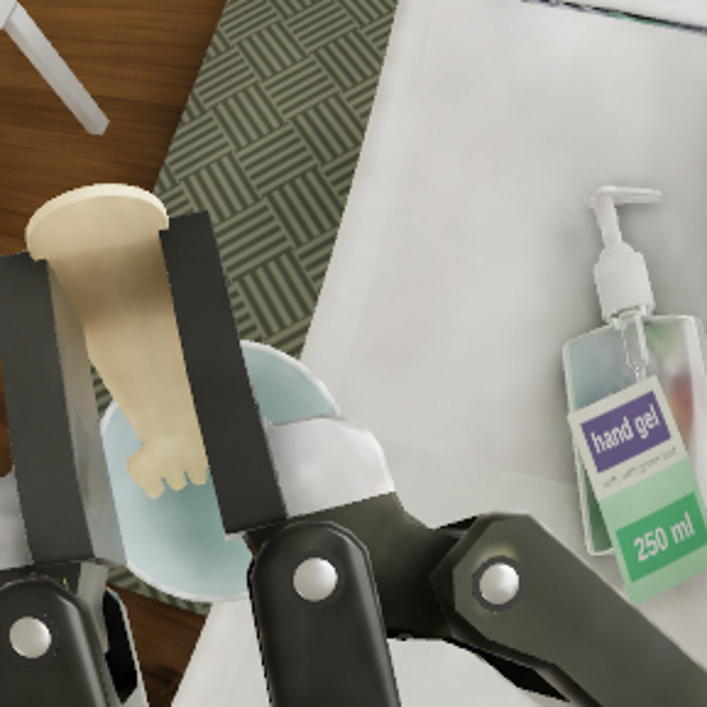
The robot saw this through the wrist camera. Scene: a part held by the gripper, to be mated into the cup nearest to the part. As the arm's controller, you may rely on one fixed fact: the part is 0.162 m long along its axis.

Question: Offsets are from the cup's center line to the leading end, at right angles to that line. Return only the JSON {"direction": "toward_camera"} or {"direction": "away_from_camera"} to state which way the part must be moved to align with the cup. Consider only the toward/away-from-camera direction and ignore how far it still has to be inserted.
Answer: {"direction": "toward_camera"}

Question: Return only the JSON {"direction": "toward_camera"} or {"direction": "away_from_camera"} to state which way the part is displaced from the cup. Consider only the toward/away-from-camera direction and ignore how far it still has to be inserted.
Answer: {"direction": "away_from_camera"}

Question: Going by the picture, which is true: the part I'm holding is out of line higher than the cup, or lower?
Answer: lower

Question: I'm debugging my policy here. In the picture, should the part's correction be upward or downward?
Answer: Upward

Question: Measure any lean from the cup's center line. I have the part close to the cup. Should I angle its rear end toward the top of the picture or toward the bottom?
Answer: Bottom

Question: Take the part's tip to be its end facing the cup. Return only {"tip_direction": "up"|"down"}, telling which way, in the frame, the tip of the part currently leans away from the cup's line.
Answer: {"tip_direction": "down"}

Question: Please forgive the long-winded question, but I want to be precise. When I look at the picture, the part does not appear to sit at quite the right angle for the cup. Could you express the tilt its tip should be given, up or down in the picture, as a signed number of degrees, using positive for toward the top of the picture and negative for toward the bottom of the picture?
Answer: +10°

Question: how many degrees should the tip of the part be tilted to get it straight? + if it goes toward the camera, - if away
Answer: +9°
